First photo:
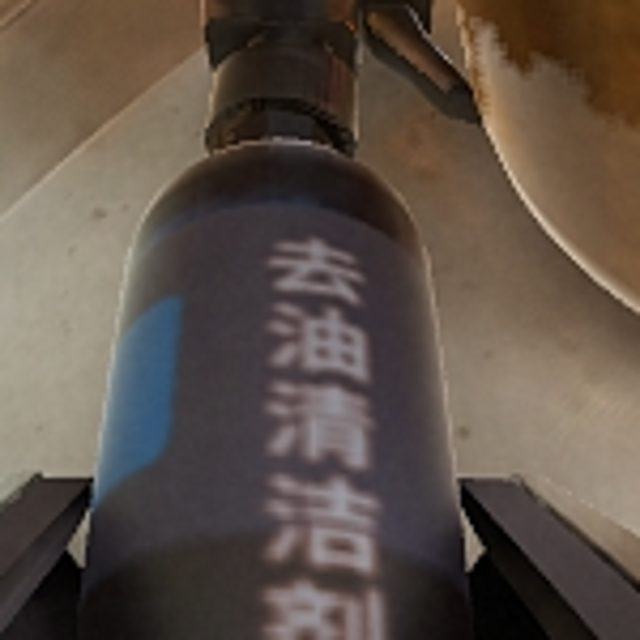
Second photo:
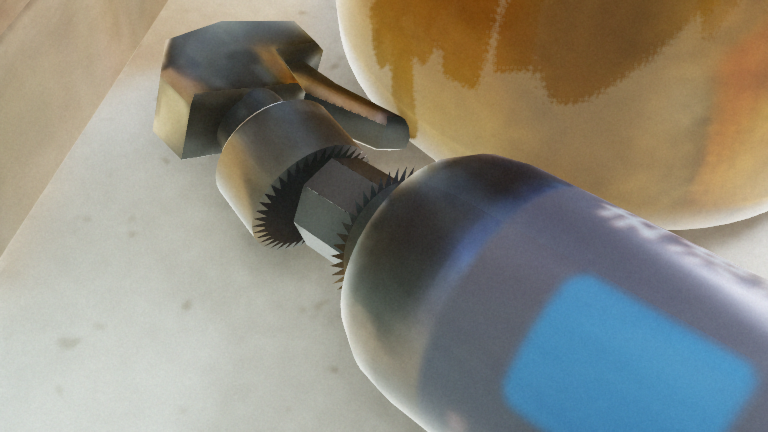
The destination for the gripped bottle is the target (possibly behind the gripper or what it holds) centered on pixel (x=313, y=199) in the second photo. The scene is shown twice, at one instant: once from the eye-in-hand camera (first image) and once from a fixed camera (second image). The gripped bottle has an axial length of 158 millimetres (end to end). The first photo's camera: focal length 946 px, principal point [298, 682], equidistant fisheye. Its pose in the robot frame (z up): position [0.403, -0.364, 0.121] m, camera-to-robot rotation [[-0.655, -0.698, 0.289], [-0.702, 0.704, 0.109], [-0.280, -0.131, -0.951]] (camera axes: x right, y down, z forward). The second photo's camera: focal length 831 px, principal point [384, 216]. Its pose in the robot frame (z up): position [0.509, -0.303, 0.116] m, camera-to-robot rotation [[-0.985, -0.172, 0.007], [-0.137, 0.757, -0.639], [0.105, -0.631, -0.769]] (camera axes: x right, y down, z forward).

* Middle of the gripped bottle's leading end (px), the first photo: [279, 152]
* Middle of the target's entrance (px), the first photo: [281, 145]
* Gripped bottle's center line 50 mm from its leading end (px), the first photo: [276, 334]
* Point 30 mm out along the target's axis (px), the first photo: [269, 269]
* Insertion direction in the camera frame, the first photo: [0.06, -0.99, 0.12]
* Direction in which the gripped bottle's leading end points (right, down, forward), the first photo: [-0.01, -0.92, 0.39]
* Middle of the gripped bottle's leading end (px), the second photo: [332, 201]
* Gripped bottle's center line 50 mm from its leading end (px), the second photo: [523, 322]
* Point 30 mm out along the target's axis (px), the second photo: [396, 300]
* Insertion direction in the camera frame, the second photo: [-0.58, -0.67, 0.47]
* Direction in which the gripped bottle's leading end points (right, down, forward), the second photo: [-0.69, -0.43, 0.58]
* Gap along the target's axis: 5.2 mm
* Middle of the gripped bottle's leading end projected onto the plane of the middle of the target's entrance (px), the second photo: [319, 185]
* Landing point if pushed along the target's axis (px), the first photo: [281, 132]
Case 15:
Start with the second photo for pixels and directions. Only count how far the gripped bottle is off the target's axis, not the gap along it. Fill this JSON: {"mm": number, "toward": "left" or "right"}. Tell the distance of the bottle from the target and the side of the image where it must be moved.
{"mm": 2.8, "toward": "left"}
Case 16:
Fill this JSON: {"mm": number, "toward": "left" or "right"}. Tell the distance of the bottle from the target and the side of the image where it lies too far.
{"mm": 2.8, "toward": "right"}
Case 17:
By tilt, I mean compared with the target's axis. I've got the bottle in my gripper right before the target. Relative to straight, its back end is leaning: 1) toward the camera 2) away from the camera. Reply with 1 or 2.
1
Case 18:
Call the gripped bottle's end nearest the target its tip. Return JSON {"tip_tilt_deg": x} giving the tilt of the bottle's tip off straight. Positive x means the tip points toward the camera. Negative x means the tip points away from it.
{"tip_tilt_deg": -10}
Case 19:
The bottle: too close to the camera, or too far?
Too close
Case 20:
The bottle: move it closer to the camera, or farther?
Farther
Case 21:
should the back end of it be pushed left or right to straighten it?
left
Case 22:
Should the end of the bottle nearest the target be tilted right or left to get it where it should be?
right
